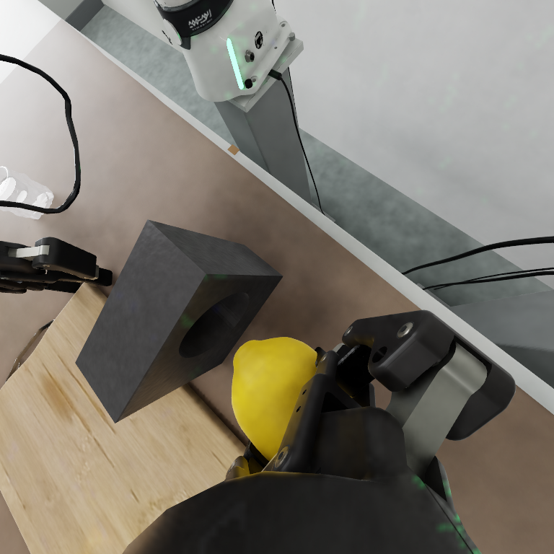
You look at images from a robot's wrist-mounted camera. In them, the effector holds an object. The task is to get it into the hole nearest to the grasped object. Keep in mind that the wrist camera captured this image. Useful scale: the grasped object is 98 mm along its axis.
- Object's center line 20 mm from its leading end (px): (262, 369)
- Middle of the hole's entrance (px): (217, 325)
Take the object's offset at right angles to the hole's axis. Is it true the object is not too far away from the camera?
Yes
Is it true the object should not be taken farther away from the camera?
No
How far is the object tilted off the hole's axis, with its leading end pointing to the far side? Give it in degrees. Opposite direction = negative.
-10
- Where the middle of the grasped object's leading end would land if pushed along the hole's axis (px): (209, 316)
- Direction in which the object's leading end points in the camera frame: [-0.72, -0.67, 0.15]
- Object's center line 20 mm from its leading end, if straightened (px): (262, 369)
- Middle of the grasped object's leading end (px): (240, 347)
